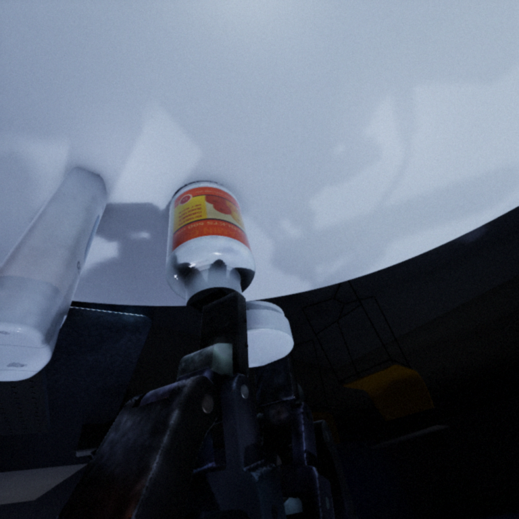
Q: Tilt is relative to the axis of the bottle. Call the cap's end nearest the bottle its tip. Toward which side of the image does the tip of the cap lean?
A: Right
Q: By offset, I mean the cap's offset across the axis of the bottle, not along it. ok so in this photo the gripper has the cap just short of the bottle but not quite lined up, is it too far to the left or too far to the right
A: too far to the right
